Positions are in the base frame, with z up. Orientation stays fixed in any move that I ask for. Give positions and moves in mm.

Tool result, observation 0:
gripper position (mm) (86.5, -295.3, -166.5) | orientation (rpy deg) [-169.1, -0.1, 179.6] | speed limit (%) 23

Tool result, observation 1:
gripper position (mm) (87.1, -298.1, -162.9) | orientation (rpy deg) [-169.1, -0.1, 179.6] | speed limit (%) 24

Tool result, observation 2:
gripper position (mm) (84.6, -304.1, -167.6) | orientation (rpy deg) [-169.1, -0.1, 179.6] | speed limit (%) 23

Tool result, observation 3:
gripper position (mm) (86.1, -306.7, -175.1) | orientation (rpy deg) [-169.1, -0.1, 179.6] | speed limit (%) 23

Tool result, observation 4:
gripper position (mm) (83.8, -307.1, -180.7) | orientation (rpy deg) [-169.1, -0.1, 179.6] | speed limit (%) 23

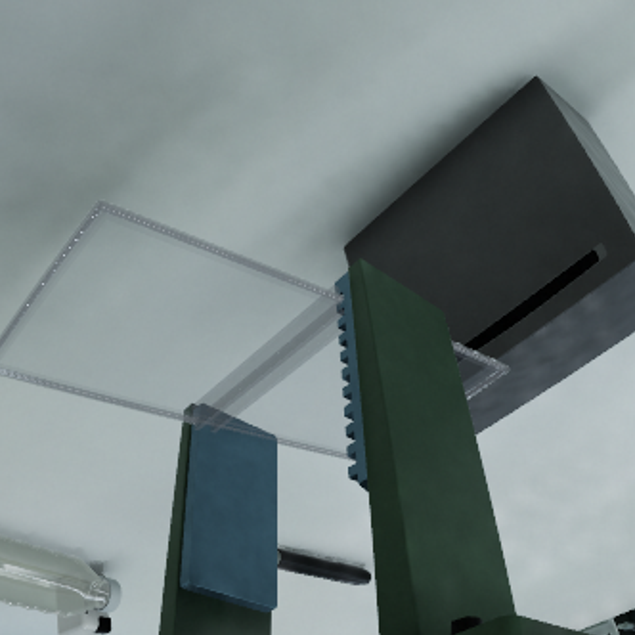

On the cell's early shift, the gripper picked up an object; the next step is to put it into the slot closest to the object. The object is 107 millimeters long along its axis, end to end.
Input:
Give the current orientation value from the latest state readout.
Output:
[-169.1, -0.1, 179.6]

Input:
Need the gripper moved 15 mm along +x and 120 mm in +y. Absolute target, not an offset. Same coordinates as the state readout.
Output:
(98.8, -187.1, -180.7)
